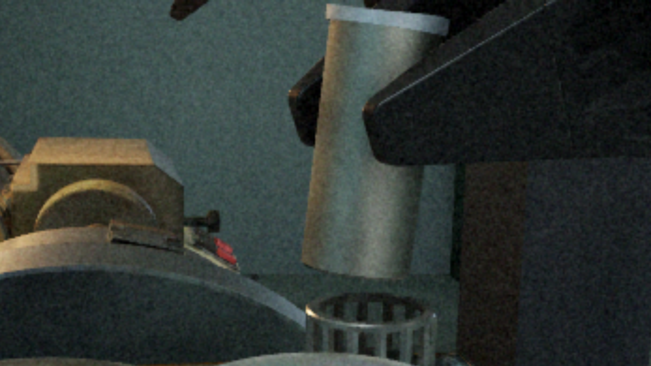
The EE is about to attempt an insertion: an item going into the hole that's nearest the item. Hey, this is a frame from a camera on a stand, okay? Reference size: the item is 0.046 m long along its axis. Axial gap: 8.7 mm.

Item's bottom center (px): (355, 269)
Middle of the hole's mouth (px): (371, 307)
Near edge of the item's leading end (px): (354, 279)
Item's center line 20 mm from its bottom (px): (369, 159)
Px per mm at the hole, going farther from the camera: 1.3
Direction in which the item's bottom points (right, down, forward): [-0.14, 0.98, 0.16]
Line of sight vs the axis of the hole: 75 degrees
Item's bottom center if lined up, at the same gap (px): (373, 262)
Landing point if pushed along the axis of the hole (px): (353, 315)

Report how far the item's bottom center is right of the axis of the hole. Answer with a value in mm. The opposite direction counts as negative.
-3.2

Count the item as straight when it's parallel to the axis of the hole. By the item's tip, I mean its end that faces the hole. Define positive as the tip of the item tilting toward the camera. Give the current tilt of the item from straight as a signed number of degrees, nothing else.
3

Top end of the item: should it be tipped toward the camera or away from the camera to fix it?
toward

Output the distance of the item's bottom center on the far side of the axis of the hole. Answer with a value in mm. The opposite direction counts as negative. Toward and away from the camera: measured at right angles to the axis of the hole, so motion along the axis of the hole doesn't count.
-6.3
